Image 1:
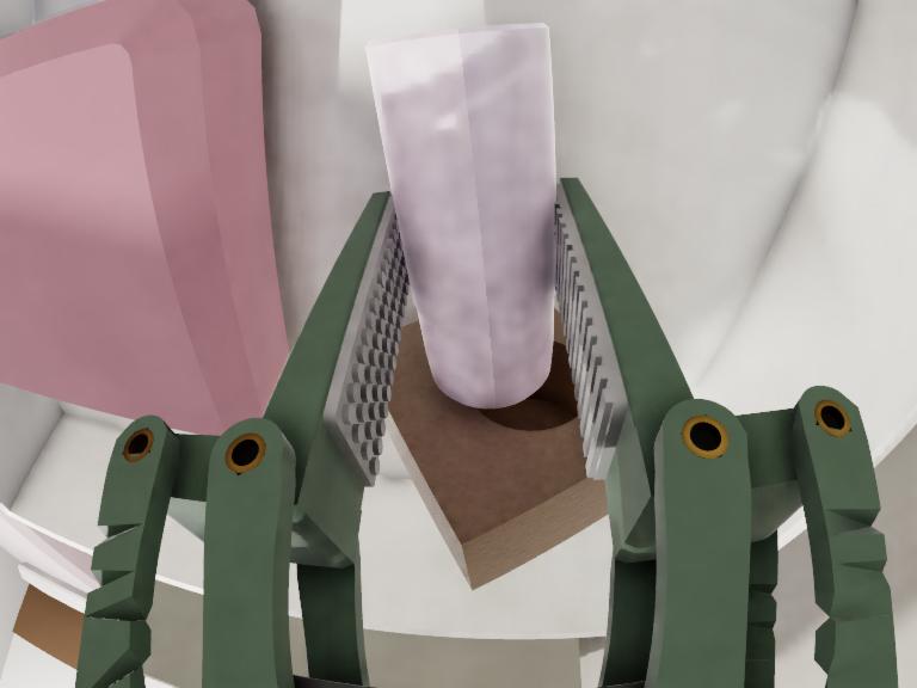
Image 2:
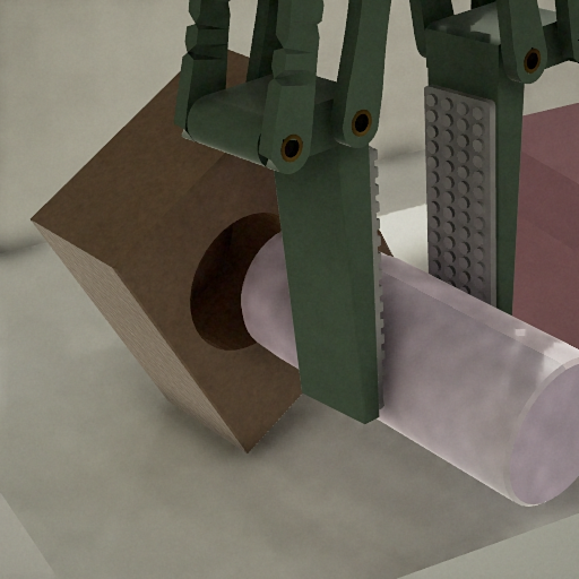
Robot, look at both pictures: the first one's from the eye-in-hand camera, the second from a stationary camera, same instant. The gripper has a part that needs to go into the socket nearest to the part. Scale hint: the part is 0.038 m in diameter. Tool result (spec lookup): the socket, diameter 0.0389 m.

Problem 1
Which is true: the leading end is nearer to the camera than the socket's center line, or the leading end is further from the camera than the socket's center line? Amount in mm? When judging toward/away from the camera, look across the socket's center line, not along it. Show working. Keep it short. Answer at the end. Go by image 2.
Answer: Image 2: leading end at [286, 281], socket at [248, 282]
Image 1: leading end at [491, 369], socket at [530, 379]
Let g be the gap along the axis, d the offset away from image 2's camera, and s the offset downward in image 2
s ≈ -5.0 mm
In image 2 it looks 8.9 mm out along the axis: 0.72 g + 0.69 d + 0.01 s = 8.9
In image 1 it looks -12.0 mm across the axis (right is positive): -0.82 d + 0.57 s = -12.0
Solving: g = 1.7 mm, d = 11.2 mm
Final answer: further, 11.2 mm
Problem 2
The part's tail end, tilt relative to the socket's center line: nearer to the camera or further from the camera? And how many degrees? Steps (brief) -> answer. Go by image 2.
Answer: If it were straight, the part would be seen about 47° from end-on
It's seen about 49° from end-on
Its tail end leans 49 - 47 = 2° further from the camera, so its leading end points nearer to the camera
Final answer: further, 2°
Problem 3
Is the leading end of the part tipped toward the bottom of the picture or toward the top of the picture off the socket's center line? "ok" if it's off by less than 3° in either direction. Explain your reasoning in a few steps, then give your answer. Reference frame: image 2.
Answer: Leading end at [286, 281]
50 mm back along its center line: [419, 355]
If it were straight, that would be at [417, 351]
The difference has a component of 2.6 px toward the bottom of the picture
At about 4.02 px/mm, that's 2.6 / 4.02 = 0.6 mm
Its tail end leans asin(0.6 / 50) = 1° that way, so its leading end points toward the top of the picture
Final answer: ok
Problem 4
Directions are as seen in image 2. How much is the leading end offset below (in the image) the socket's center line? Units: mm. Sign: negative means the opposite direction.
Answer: -5.0
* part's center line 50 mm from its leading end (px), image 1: [477, 218]
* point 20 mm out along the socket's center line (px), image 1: [531, 329]
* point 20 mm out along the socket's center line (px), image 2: [297, 309]
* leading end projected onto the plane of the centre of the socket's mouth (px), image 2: [282, 279]
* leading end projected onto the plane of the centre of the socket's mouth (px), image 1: [491, 373]
